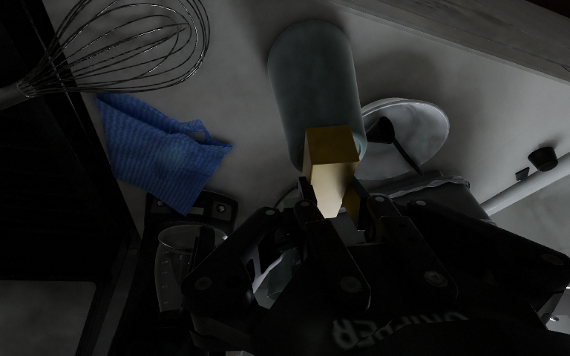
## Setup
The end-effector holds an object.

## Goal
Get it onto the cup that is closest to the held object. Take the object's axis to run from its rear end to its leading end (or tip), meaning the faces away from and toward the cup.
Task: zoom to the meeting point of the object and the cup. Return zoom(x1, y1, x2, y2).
zoom(280, 110, 430, 260)
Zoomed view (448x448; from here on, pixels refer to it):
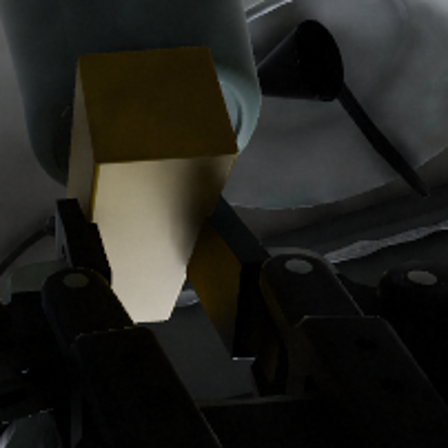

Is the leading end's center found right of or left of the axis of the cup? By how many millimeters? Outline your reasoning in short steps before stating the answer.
Leading end at [122, 162], cup at [145, 134]
Gap along the axis ≈ 6.8 mm
Pushed straight on, it lands at [118, 142]
Its miss has a component of 28.0 px left
Scale that way ≈ 4.02 px/mm
Offset = 28.0 / 4.02 = 7.0 mm
So: 7.0 mm left

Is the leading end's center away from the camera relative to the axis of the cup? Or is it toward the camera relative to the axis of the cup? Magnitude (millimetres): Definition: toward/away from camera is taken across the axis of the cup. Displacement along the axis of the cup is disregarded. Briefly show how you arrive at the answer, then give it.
Leading end at [122, 162], cup at [145, 134]
Gap along the axis ≈ 6.8 mm
Pushed straight on, it lands at [118, 142]
Its miss has a component of 2.0 px away from the camera
Scale that way ≈ 2.58 px/mm
Offset = 2.0 / 2.58 = 0.8 mm
So: 0.8 mm away

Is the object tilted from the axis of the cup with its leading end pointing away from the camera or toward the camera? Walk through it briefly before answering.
If it were straight, the object would be seen about 51° from end-on
It's seen about 57° from end-on
Its rear end leans 57 - 51 = 6° away from the camera, so its leading end points toward the camera
So: Toward

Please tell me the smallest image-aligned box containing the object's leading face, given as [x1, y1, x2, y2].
[62, 42, 209, 244]

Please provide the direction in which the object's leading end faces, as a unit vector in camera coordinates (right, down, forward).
[-0.08, -0.85, 0.52]

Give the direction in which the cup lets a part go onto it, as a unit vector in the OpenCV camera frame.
[-0.05, -0.80, 0.60]

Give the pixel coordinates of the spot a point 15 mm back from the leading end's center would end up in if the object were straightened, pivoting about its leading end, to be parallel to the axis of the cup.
[130, 210]

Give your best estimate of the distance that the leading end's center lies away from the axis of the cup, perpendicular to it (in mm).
7.0
